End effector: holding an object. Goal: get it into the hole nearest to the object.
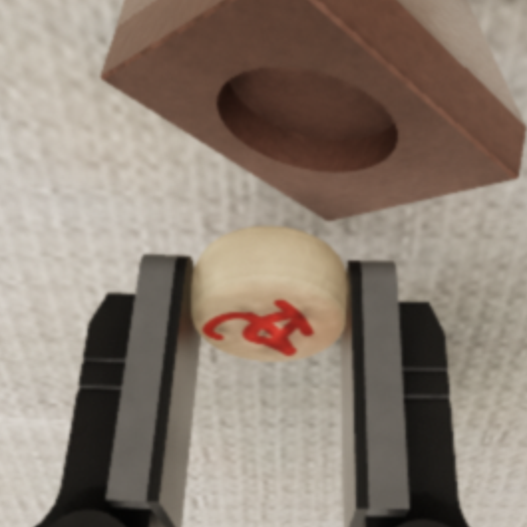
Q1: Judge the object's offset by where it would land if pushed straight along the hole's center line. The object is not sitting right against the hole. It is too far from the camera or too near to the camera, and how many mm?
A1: Too far from the camera, by 2.9 mm.
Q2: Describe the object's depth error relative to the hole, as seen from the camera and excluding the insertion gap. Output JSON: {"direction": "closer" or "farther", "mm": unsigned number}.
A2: {"direction": "farther", "mm": 2.9}
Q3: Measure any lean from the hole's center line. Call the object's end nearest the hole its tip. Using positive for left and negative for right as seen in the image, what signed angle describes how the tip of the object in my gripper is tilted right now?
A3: 9°
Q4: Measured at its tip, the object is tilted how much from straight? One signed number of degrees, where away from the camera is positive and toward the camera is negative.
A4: +17°
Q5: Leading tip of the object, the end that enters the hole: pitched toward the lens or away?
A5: Away
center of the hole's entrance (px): (306, 125)
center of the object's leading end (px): (271, 268)
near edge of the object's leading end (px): (279, 221)
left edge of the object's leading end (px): (197, 259)
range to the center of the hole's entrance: 13.1 cm
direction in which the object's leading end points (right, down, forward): [0.02, -0.85, 0.53]
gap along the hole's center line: 0.0248 m
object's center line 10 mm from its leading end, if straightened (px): (257, 327)
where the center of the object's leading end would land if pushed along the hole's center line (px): (304, 134)
